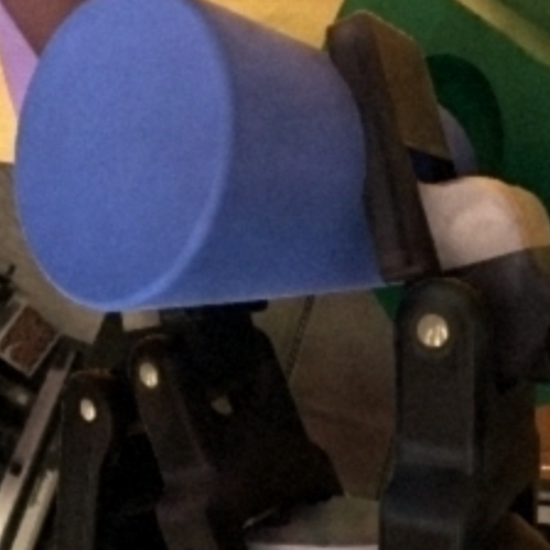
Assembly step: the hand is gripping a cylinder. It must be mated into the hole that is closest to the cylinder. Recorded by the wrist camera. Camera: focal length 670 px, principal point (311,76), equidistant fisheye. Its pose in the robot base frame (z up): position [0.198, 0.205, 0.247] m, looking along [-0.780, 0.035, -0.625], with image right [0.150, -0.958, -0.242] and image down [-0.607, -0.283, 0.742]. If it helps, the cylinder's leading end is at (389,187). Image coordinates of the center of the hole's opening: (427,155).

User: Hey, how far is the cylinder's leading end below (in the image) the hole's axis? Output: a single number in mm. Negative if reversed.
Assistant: 8

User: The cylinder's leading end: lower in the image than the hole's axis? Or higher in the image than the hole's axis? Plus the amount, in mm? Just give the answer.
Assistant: lower, 8 mm

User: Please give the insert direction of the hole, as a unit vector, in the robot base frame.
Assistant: [-0.39, -0.85, -0.36]

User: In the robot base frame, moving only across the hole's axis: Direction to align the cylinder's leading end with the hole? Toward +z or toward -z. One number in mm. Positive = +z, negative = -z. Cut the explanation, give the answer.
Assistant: -7

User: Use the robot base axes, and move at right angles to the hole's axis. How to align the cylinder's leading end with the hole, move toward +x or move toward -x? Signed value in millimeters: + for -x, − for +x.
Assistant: -4

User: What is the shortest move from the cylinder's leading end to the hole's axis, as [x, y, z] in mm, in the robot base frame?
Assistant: [3.9, 1.1, -6.7]

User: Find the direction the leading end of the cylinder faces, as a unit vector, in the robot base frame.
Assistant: [-0.69, -0.55, -0.47]

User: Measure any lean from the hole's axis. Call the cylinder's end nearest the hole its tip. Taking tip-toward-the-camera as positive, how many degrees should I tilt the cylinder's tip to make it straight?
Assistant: 25 degrees

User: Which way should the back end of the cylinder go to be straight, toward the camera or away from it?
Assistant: Away from the camera, by 25°.

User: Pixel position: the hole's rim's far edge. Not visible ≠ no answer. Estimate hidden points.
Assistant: (367,147)

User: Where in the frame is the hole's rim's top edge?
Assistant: (442,53)

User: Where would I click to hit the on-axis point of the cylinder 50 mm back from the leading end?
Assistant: (235,157)

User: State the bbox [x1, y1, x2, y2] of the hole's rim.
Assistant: [366, 53, 503, 259]

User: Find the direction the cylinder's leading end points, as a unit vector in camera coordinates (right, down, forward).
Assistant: [0.54, 0.22, 0.81]

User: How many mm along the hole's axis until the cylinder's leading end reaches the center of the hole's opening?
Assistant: 9 mm

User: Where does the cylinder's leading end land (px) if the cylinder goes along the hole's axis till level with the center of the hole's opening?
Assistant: (422,191)

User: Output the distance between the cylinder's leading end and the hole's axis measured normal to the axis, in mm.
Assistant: 8 mm
